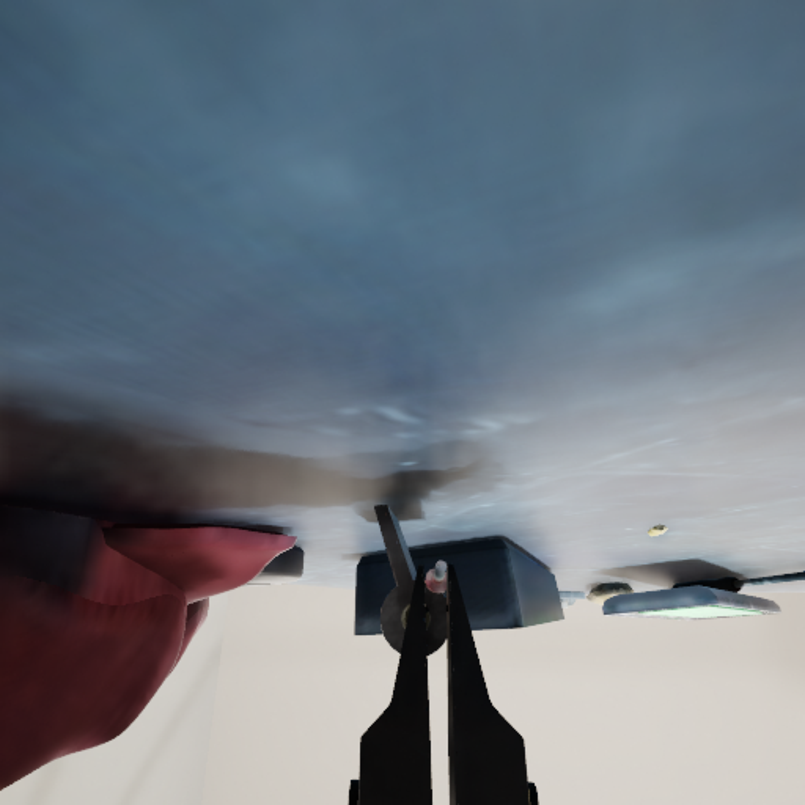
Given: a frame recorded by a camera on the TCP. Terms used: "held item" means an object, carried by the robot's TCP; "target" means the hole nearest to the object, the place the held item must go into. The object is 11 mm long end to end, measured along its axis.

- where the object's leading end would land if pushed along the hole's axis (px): (437, 583)
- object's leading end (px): (436, 583)
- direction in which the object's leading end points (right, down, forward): [-0.04, 0.64, 0.77]
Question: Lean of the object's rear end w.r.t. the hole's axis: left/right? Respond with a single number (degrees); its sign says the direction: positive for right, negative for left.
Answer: 8
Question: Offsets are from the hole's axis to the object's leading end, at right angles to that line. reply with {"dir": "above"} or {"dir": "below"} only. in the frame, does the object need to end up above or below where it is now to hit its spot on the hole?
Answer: {"dir": "below"}
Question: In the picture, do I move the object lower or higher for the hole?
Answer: Move it lower in the picture.
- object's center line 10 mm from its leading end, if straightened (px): (435, 580)
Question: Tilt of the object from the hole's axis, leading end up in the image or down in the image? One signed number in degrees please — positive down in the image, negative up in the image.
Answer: 18
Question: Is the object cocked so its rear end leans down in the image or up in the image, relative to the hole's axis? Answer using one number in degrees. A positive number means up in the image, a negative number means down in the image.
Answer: 18
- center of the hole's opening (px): (415, 618)
